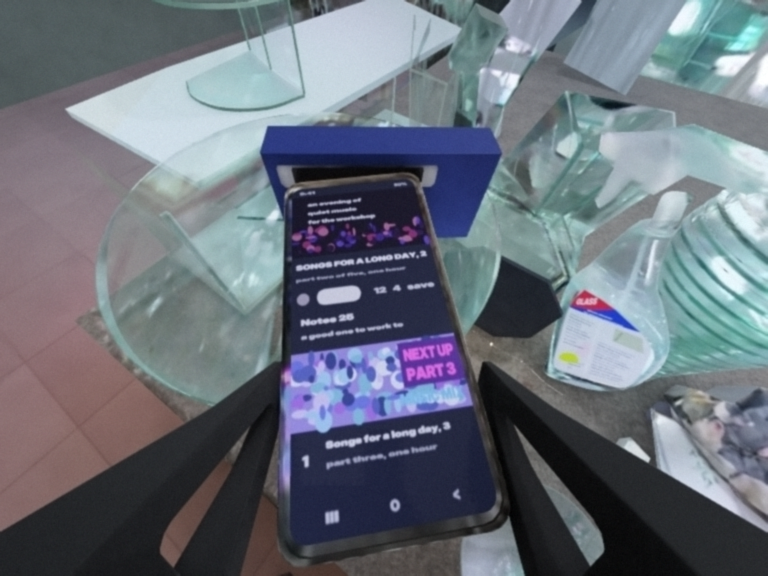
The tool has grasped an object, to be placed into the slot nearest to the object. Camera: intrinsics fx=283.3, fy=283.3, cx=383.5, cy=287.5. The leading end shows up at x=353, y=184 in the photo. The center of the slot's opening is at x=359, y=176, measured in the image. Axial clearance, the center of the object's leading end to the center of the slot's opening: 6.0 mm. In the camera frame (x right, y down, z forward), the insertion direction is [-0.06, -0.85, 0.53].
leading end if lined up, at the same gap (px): x=359, y=183
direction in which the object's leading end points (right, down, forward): [-0.14, -0.88, 0.45]
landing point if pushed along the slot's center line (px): x=353, y=177
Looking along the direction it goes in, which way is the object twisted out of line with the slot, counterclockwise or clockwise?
It's twisted 2.5° counterclockwise out of line.
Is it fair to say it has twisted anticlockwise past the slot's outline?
Yes
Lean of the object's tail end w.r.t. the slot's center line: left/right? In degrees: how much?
right, 5.0°
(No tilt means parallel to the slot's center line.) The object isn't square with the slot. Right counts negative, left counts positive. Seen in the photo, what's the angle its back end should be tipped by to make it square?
5.0°
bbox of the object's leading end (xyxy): [293, 171, 410, 196]
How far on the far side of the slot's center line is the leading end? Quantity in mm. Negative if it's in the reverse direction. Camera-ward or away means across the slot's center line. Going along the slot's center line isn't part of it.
+0.6
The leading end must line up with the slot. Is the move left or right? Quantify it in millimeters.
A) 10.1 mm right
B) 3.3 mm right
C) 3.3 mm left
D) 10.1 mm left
B
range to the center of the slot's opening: 17.3 cm
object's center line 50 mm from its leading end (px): x=362, y=259
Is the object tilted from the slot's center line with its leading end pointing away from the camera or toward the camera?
toward
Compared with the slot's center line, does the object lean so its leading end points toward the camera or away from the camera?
toward
